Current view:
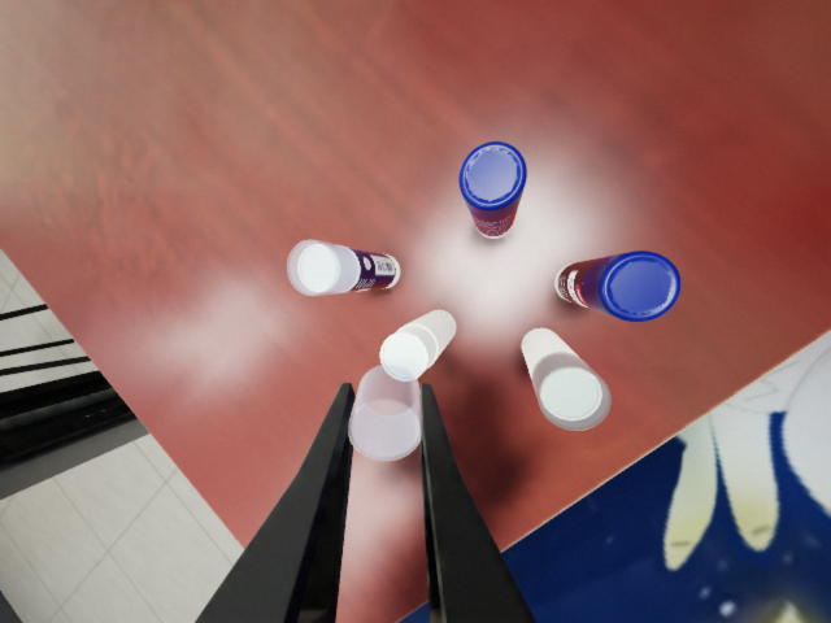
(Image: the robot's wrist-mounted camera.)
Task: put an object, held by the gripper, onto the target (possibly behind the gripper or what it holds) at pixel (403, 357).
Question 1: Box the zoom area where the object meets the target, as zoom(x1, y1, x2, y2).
zoom(310, 280, 490, 460)
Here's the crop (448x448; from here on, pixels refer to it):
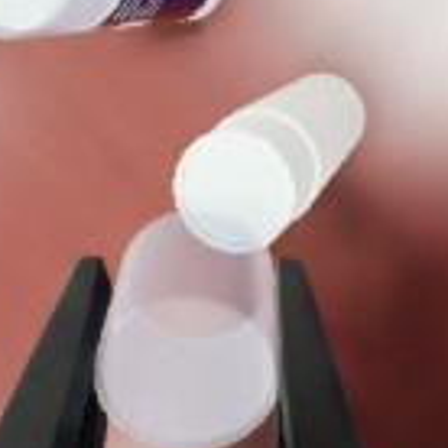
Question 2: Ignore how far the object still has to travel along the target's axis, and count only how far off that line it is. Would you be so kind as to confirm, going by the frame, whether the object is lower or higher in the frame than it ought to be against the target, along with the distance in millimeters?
Lower, 11.0 mm
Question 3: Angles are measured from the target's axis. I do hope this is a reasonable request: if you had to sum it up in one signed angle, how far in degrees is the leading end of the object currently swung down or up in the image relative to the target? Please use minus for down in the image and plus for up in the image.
+11°
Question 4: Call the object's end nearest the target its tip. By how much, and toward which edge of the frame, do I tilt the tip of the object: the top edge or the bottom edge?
11° toward the bottom edge
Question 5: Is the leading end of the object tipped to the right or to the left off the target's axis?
left
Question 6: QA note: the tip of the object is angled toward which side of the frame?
Left
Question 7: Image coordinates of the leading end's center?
(197, 278)
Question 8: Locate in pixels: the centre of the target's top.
(232, 192)
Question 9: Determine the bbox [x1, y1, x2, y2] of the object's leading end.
[120, 208, 274, 343]
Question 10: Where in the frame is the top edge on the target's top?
(232, 129)
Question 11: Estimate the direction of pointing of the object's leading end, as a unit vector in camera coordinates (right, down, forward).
[-0.02, -0.30, 0.95]
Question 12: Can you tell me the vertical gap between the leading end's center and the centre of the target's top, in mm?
13.8
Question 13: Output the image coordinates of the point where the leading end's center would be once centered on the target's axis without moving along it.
(207, 213)
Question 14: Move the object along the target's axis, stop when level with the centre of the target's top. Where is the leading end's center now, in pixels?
(223, 251)
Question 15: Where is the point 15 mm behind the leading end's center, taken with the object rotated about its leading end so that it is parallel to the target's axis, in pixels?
(163, 314)
